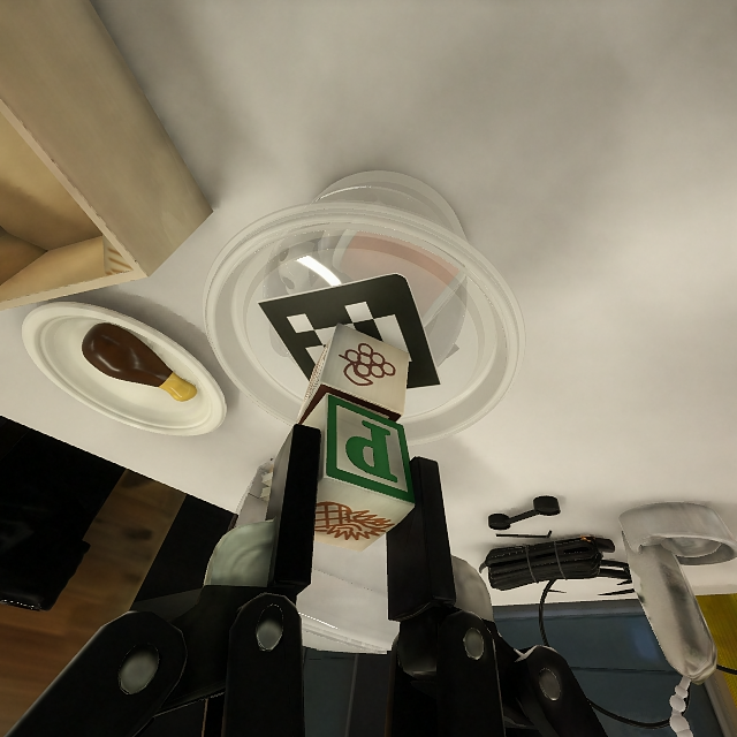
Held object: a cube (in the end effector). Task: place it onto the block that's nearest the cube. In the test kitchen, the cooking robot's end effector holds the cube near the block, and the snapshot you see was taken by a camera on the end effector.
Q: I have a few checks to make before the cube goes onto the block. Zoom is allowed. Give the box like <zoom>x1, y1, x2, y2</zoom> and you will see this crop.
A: <zoom>260, 320, 490, 550</zoom>
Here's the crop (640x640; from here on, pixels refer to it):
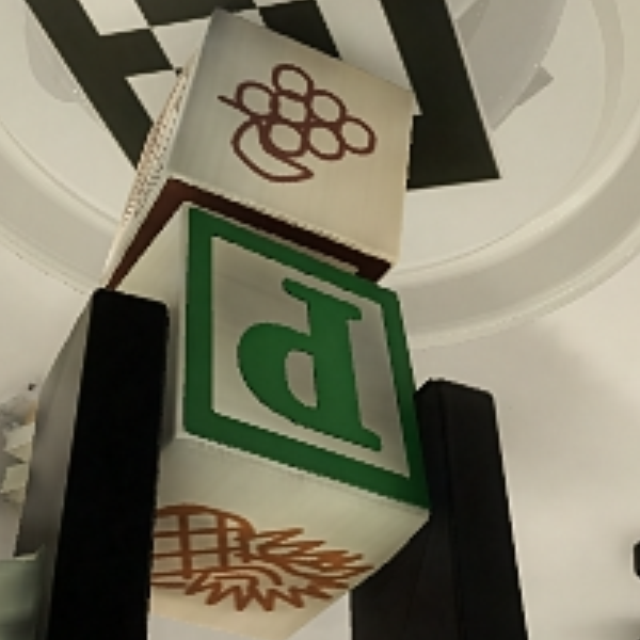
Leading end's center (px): (230, 322)
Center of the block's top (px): (238, 282)
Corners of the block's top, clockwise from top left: (164, 171), (402, 265), (298, 371), (92, 297)
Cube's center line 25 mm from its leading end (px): (234, 513)
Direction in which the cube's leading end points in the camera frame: [-0.07, -0.63, 0.77]
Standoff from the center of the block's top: 6 mm
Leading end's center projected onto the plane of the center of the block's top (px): (239, 283)
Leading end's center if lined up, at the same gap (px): (230, 320)
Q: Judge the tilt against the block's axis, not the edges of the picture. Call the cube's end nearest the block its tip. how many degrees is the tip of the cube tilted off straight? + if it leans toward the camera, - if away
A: -10°
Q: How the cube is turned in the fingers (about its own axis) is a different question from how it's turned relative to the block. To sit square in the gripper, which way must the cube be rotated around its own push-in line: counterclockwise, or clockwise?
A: It must be rotated counterclockwise, by 9 degrees.
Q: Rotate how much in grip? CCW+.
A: +9°
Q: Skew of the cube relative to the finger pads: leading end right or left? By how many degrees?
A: 0 deg
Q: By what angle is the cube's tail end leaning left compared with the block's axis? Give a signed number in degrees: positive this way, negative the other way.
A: -10
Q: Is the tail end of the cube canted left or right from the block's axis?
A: Right
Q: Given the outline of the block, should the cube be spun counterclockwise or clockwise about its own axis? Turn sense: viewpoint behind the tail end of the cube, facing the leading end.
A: Counterclockwise
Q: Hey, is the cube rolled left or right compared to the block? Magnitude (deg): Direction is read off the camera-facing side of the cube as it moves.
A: Right, 9 deg
